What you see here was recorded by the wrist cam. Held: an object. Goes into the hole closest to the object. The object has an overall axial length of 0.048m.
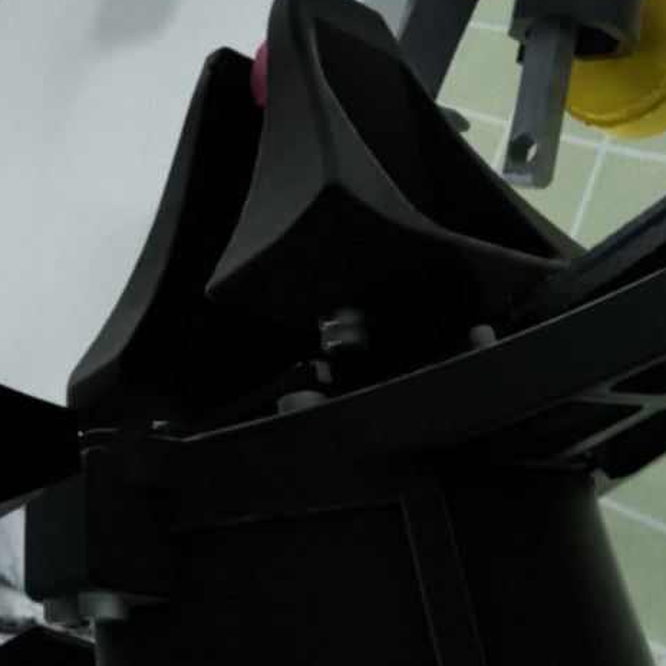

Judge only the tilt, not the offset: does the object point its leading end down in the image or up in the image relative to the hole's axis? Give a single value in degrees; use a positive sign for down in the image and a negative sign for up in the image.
-6
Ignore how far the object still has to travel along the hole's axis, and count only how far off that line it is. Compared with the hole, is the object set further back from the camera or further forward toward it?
Further back
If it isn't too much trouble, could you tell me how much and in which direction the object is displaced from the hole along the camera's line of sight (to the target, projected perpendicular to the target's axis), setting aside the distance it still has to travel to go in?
2.4 mm away from the camera
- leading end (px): [467, 126]
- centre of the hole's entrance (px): [522, 148]
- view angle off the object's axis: 47°
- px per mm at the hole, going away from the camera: 3.5
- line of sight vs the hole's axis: 41°
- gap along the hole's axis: 15.8 mm
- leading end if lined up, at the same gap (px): [476, 127]
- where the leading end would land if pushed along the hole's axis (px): [513, 147]
